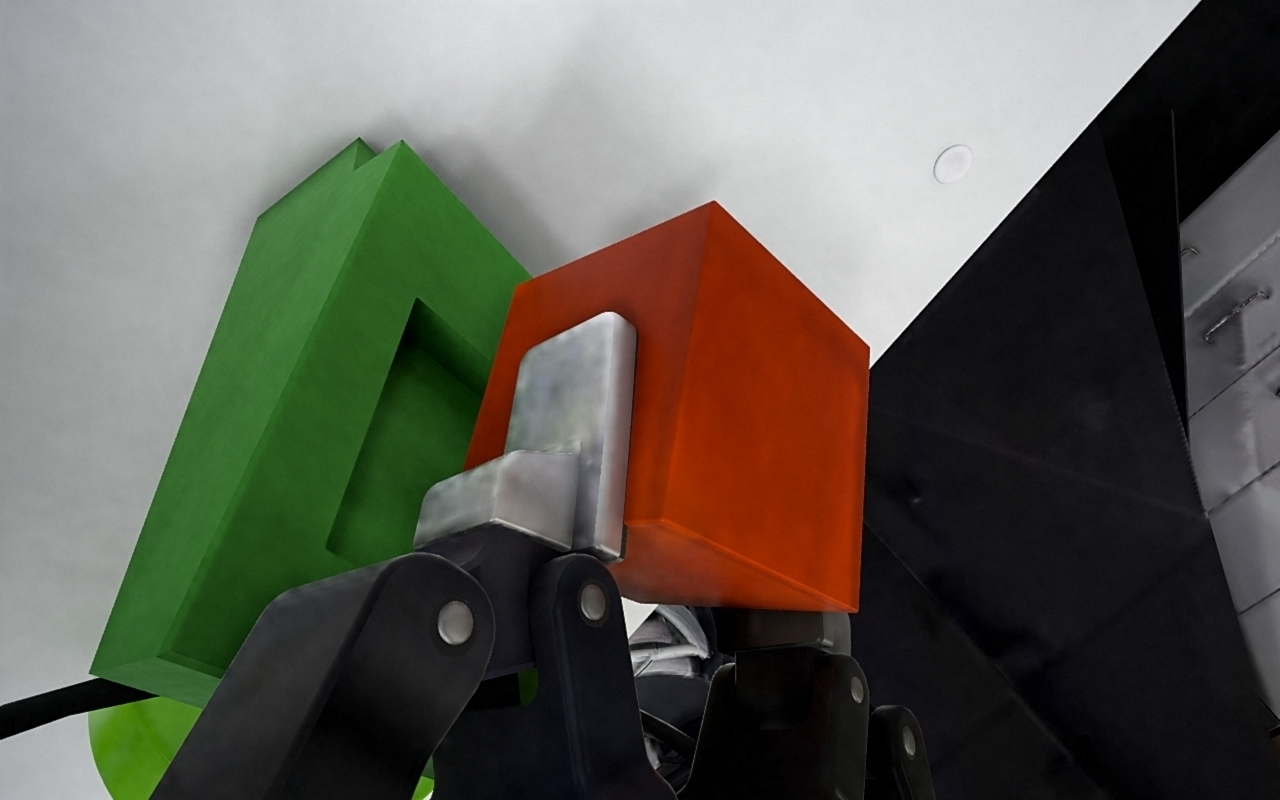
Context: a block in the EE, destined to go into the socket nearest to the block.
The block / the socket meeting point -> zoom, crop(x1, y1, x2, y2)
crop(150, 10, 940, 800)
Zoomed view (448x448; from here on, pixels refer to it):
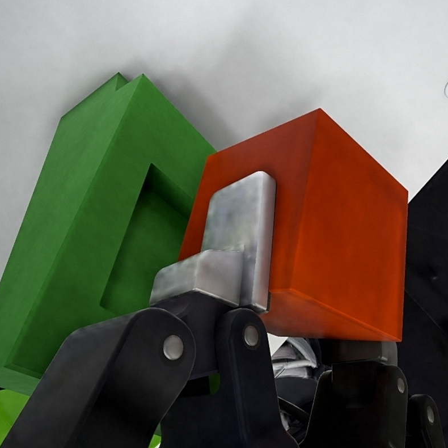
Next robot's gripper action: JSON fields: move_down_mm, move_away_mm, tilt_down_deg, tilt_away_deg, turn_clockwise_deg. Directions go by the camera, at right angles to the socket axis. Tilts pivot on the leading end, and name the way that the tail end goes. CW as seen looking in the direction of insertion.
{"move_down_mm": -0.3, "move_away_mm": -17.3, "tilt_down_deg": -5, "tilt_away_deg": 15, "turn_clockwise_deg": 8}
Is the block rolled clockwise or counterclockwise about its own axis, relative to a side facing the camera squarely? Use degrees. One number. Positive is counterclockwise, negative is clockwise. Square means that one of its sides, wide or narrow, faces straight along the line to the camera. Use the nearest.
-29
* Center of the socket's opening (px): (187, 266)
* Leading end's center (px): (243, 249)
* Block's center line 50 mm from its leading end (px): (361, 228)
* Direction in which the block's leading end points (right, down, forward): [-0.72, 0.17, 0.67]
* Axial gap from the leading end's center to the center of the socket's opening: 12 mm
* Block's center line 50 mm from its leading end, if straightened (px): (373, 207)
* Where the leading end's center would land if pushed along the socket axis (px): (216, 258)
